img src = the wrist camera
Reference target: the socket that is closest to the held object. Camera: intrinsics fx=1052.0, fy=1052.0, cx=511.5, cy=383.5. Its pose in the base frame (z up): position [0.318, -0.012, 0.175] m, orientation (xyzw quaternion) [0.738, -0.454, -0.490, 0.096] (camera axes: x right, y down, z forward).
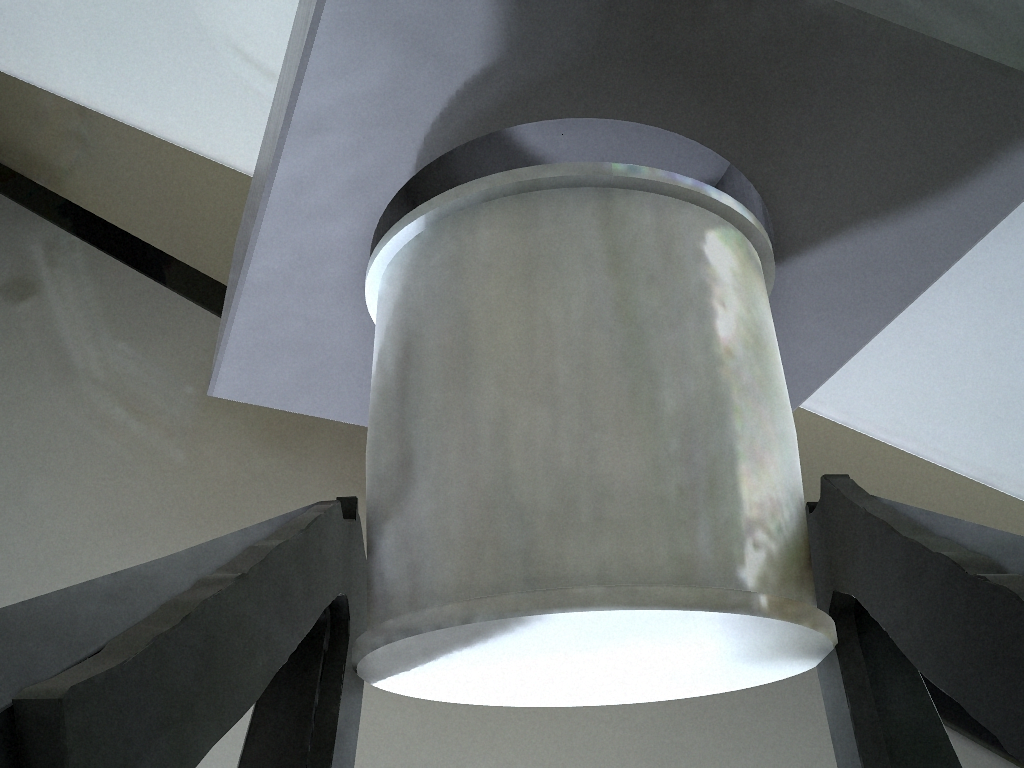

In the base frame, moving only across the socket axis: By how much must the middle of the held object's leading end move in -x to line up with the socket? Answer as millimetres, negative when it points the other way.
8.2
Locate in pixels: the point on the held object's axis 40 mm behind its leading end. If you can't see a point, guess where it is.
x=588, y=614
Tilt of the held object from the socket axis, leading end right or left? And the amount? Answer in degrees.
left, 0.3 deg
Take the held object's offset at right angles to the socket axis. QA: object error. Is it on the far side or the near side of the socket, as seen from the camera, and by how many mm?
Near side, 8.4 mm
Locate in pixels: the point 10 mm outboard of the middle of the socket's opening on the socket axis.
x=574, y=334
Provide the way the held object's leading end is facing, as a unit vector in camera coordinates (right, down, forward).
[-0.03, -0.90, 0.44]
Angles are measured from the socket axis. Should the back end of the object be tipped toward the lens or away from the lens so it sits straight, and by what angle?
Toward the lens, 9.3°
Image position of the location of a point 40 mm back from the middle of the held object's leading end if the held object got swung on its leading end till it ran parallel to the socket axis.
x=585, y=593
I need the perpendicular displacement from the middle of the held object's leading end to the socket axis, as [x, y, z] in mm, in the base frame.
[-8.2, -1.5, -1.3]
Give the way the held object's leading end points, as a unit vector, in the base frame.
[0.16, 0.67, -0.73]
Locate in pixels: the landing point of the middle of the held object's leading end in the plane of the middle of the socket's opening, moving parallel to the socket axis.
x=565, y=230
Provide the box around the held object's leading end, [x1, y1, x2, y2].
[366, 159, 771, 374]
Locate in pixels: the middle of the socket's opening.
x=570, y=274
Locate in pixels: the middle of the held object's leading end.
x=568, y=285
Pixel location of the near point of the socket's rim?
x=562, y=118
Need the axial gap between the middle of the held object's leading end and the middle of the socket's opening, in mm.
9.0 mm
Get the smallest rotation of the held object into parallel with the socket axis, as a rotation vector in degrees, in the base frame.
[-2, 7, 6]
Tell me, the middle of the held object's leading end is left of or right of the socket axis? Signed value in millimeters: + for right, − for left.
-0.4
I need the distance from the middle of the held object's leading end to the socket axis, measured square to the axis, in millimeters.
8.4 mm
